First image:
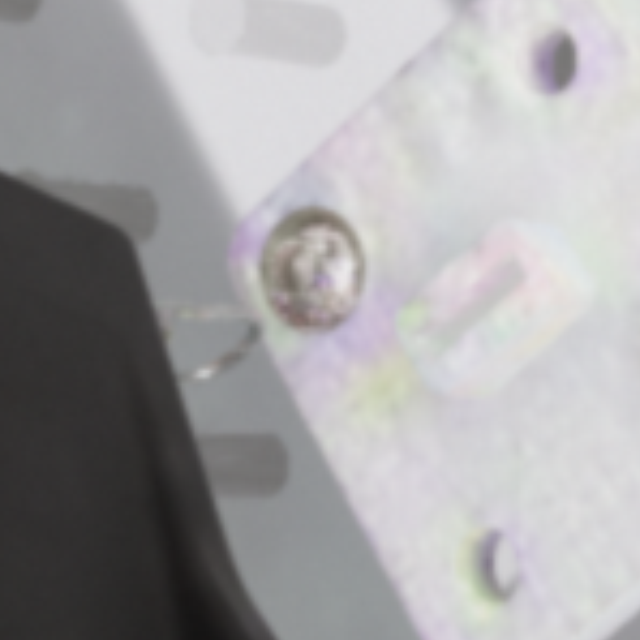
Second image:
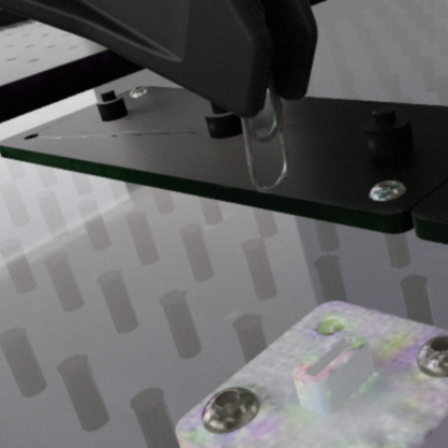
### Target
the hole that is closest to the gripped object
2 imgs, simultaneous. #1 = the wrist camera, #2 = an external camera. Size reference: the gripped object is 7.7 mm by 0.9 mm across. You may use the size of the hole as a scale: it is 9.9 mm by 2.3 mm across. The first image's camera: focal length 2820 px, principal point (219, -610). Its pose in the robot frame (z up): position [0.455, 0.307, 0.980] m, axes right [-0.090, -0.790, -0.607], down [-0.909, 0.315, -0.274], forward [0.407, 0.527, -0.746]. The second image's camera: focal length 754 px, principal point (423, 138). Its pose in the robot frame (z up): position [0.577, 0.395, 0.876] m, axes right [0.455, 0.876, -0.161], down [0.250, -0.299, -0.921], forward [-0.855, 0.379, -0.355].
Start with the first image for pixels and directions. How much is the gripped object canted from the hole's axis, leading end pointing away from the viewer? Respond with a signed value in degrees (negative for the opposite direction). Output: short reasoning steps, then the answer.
Leading end at (250, 348)
10 mm back along its center line: (137, 343)
If it were straight, that would be at (149, 344)
The difference has a component of 12.8 px away from the viewer
At about 13.11 px/mm, that's 12.8 / 13.11 = 1.0 mm
Its tail end leans asin(1.0 / 10) = 6° that way, so its leading end points toward the viewer
So: -6
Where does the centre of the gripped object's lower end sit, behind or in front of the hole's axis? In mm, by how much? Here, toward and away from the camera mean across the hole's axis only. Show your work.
The first image: leading end at (250, 348), hole at (469, 306)
The second image: leading end at (273, 191), hole at (330, 355)
Let g be the gap along the axis, d the offset away from the first image's camera, and s the offset downward in the first image
s ≈ 3.2 mm
In the first image it looks 13.4 mm out along the axis: 0.54 g + 0.84 d - 0.01 s = 13.4
In the second image it looks 25.2 mm out along the axis: 0.82 g + 0.03 d + 0.57 s = 25.2
Solving: g = 28.6 mm, d = -2.4 mm
So: 2.4 mm in front
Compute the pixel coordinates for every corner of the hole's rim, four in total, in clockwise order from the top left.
(414, 335), (509, 250), (526, 277), (430, 363)
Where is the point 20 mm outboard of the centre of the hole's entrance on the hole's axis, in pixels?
(303, 297)
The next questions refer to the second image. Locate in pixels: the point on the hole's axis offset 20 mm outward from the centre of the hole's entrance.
(303, 246)
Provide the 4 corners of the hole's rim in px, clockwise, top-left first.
(304, 372), (344, 336), (355, 339), (315, 376)
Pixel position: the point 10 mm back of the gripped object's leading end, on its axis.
(264, 128)
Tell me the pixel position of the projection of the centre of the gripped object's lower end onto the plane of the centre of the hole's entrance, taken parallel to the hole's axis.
(313, 348)
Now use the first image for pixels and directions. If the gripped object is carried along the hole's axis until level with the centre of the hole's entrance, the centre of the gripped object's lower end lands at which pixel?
(496, 356)
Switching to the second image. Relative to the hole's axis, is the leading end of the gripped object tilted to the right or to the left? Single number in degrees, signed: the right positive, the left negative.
-6
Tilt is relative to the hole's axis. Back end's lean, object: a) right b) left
a
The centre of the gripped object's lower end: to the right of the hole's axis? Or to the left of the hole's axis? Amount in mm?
2.4 mm left
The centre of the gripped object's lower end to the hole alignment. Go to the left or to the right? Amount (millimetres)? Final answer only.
2.4 mm right
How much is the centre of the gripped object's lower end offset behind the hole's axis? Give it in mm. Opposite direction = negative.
3.1
